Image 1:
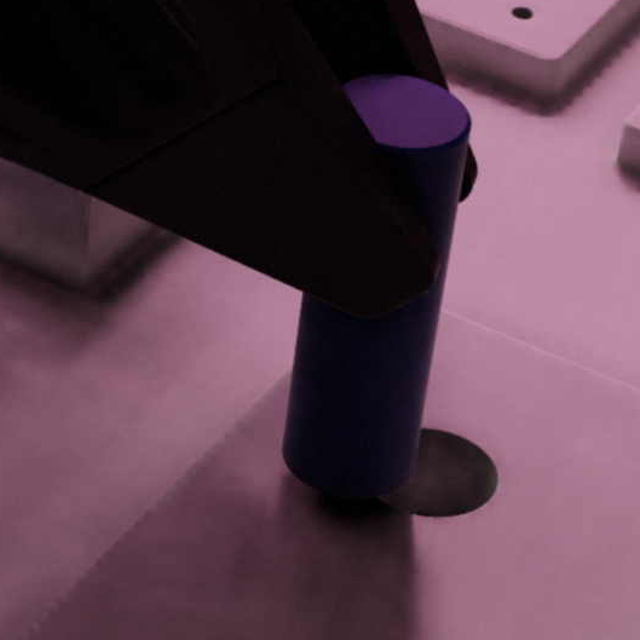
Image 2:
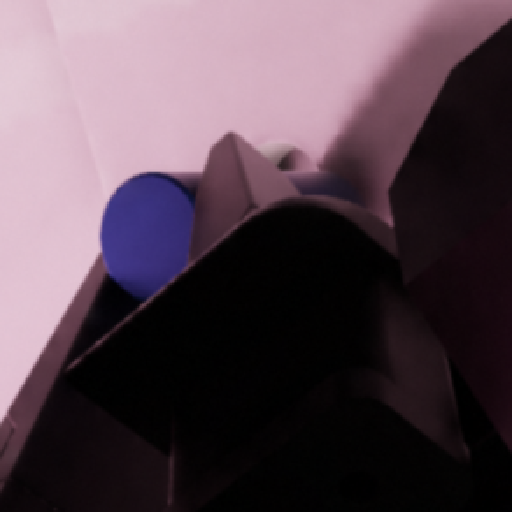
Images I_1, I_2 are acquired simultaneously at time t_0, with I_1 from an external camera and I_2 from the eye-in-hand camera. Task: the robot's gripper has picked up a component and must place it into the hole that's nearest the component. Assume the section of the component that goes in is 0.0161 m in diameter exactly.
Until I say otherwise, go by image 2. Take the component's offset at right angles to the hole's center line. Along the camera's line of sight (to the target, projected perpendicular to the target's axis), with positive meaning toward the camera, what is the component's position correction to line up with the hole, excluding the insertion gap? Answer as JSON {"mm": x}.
{"mm": -9.7}

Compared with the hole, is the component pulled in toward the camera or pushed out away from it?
Pulled in

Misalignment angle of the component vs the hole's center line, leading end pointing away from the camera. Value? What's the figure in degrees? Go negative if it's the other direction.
-1

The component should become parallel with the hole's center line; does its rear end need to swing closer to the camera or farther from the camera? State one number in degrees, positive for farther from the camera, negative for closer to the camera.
-1
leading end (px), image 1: (347, 458)
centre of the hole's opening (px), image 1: (429, 471)
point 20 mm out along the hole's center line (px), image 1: (449, 340)
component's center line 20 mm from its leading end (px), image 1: (369, 324)
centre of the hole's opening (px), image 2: (277, 195)
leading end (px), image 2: (323, 223)
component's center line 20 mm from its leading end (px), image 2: (260, 228)
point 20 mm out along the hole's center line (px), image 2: (215, 198)
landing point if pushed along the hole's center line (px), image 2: (333, 223)
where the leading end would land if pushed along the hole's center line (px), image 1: (345, 481)

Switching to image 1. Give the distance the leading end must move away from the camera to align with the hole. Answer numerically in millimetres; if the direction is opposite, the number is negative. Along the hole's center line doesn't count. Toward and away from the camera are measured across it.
4.2

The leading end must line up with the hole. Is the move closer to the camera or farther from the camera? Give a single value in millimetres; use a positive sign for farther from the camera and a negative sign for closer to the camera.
4.2
